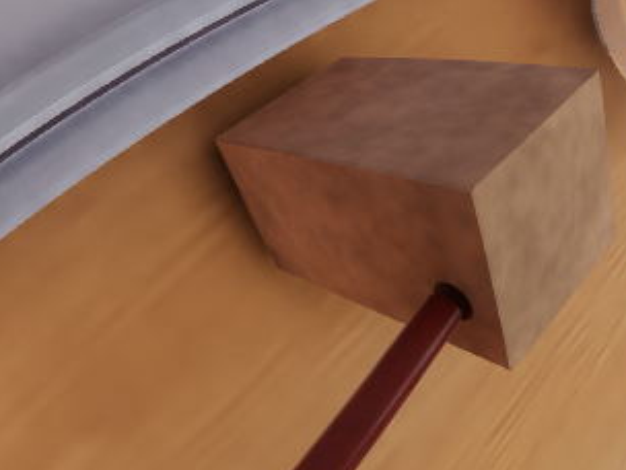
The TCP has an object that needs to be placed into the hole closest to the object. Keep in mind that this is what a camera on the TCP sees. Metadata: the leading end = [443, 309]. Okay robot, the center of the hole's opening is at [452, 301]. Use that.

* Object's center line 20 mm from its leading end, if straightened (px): [357, 396]
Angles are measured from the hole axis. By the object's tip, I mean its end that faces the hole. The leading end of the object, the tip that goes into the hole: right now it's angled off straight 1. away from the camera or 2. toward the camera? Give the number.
1
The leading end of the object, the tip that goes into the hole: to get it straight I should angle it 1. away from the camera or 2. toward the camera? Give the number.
2
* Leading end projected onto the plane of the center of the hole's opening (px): [452, 299]
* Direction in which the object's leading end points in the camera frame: [0.58, -0.63, 0.52]
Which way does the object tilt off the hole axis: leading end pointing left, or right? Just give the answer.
Left
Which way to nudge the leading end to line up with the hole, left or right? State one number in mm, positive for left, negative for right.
-0.2
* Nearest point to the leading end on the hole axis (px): [443, 310]
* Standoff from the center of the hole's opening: 2.4 mm
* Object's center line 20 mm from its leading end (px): [374, 403]
